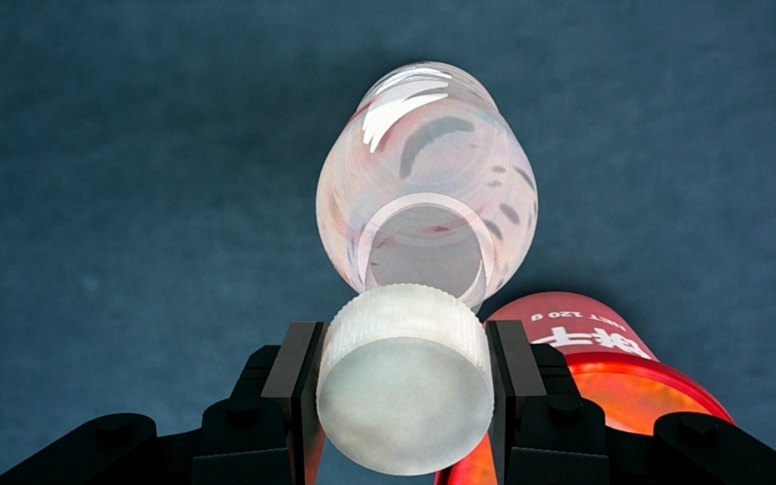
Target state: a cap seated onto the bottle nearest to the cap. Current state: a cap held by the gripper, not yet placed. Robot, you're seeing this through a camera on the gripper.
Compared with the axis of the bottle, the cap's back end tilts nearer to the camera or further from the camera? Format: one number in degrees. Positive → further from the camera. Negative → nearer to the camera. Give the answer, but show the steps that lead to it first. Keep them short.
If it were straight, the cap would be seen about 23° from end-on
It's seen about 34° from end-on
Its back end leans 34 - 23 = 11° further from the camera, so its leading end points nearer to the camera
Final answer: 11
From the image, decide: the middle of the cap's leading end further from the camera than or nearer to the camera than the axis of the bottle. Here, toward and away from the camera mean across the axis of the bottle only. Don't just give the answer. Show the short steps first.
Leading end at (405, 354), bottle at (425, 260)
Gap along the axis ≈ 34.1 mm
Pushed straight on, it lands at (409, 297)
Its miss has a component of 37.1 px further from the camera
Scale that way ≈ 4.07 px/mm
Offset = 37.1 / 4.07 = 9.1 mm
Final answer: further
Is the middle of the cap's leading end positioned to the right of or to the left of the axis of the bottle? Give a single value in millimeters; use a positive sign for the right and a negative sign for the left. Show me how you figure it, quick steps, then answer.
Leading end at (405, 354), bottle at (425, 260)
Gap along the axis ≈ 34.1 mm
Pushed straight on, it lands at (409, 297)
Its miss has a component of 14.6 px to the left
Scale that way ≈ 4.29 px/mm
Offset = 14.6 / 4.29 = 3.4 mm
Final answer: -3.4
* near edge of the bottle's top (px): (428, 192)
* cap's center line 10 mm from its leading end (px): (405, 384)
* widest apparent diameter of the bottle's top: 139 px
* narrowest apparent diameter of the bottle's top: 131 px
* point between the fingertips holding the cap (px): (406, 377)
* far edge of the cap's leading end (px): (403, 421)
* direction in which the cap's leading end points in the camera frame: [0.03, -0.45, 0.89]
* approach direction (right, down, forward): [0.04, -0.27, 0.96]
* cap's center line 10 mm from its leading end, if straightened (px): (404, 375)
